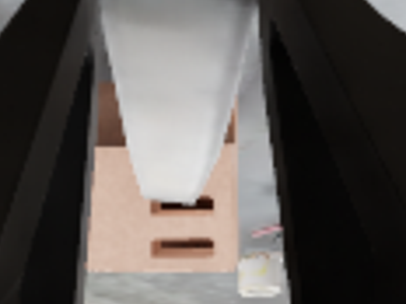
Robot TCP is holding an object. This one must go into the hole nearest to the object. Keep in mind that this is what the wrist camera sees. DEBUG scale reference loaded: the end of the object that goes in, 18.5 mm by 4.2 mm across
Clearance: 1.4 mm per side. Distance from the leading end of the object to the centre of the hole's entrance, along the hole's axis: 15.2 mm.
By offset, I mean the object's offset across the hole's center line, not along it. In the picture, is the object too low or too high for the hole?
It's too high in the picture.

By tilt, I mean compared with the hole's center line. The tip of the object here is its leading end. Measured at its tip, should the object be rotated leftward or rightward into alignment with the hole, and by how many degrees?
Rightward, 7°

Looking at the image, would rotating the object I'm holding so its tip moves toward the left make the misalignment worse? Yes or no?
Yes
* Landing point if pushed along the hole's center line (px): (174, 194)

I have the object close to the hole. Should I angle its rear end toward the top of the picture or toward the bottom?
Bottom

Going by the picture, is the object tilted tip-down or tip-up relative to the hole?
tip-down
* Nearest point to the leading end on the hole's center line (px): (177, 209)
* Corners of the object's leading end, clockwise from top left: (144, 188), (195, 193), (194, 204), (142, 198)

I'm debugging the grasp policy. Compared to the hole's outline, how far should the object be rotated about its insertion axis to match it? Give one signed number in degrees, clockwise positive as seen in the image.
-7°
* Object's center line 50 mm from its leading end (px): (171, 166)
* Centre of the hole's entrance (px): (182, 206)
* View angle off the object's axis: 10°
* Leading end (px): (169, 196)

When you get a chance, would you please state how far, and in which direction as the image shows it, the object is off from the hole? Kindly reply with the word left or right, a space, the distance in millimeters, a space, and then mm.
left 3 mm

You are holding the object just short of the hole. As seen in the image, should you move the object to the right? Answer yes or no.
Yes
